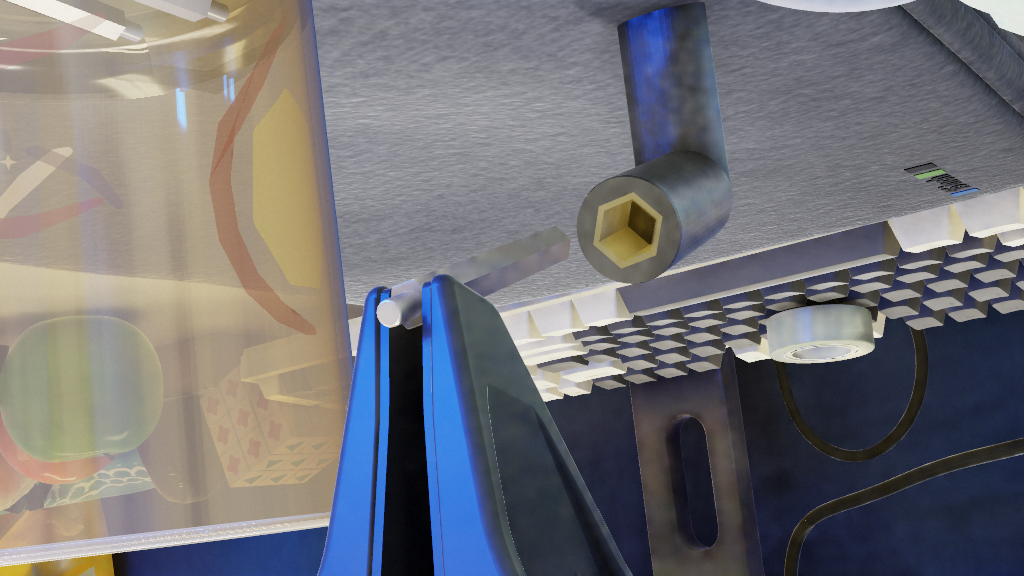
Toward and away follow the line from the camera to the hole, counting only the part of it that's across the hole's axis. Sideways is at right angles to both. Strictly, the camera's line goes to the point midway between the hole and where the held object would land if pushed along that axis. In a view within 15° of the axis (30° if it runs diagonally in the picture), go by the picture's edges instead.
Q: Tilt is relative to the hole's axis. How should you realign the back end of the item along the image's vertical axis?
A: Tilt it down
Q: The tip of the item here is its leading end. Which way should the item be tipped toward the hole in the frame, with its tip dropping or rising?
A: rising
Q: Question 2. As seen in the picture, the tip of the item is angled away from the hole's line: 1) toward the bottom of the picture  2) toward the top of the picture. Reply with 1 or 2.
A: 1
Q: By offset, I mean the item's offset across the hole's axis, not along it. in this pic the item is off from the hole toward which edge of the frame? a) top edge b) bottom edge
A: a
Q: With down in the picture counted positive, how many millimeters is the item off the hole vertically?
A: -3.2 mm
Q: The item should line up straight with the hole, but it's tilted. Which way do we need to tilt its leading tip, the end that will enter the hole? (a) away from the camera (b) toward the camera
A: b
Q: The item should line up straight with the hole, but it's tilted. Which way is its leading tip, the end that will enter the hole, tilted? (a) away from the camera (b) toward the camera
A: a
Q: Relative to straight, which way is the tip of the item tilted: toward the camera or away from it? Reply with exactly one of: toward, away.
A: away
